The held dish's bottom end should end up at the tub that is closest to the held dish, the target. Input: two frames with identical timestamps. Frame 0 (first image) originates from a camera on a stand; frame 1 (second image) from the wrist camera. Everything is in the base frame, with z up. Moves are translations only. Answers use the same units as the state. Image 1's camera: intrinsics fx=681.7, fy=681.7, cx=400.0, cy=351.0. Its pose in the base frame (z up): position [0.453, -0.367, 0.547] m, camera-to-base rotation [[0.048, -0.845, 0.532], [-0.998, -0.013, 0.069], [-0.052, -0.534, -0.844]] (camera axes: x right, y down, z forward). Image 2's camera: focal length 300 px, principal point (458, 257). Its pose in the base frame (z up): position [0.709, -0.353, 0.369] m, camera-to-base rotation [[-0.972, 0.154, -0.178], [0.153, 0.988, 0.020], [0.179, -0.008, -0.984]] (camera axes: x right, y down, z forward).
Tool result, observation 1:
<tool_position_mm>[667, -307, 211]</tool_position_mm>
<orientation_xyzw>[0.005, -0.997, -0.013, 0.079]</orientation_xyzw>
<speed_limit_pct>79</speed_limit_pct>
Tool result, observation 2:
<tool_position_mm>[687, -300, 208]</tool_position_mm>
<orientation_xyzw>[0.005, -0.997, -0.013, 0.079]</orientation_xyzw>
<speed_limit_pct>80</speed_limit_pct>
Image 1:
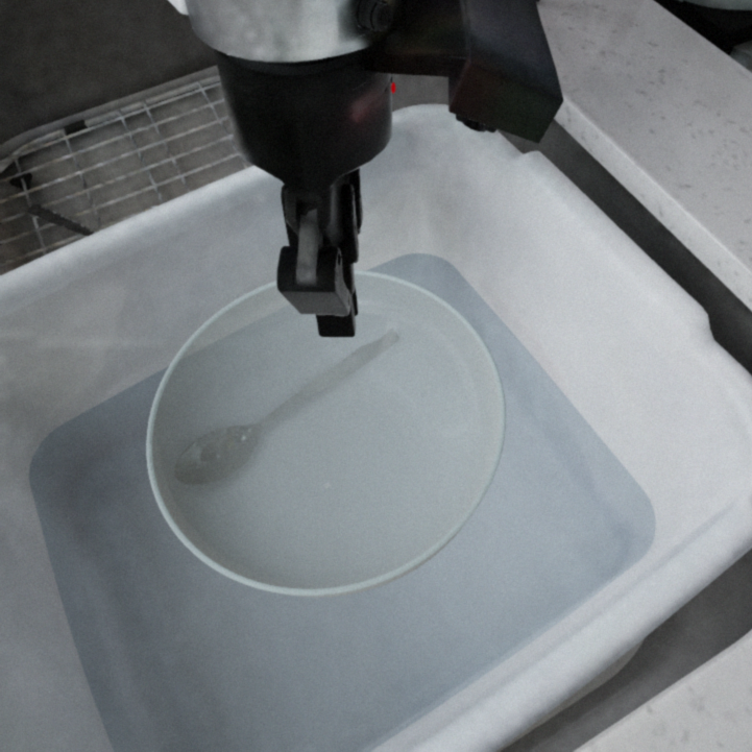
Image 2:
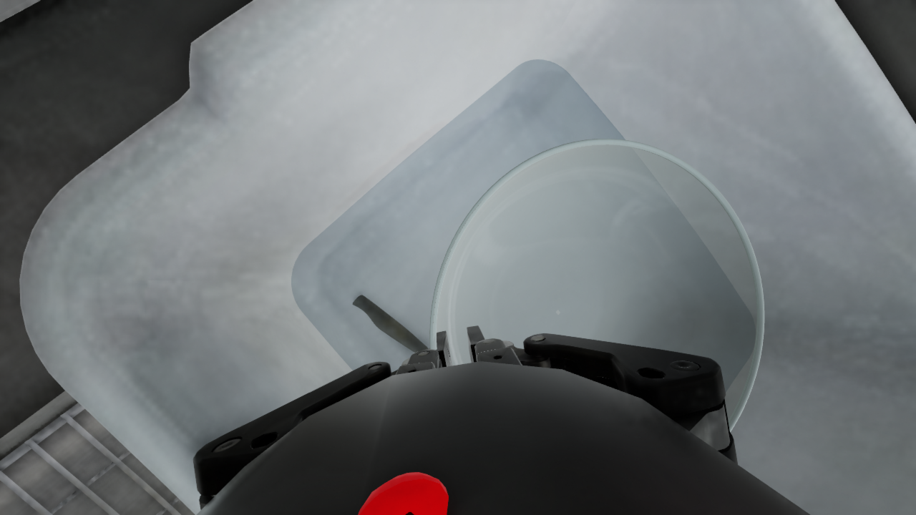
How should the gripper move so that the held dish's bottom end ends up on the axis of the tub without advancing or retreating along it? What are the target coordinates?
[674, -290, 208]
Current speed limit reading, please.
80%
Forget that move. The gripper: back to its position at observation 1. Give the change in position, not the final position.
[-20, -7, 3]
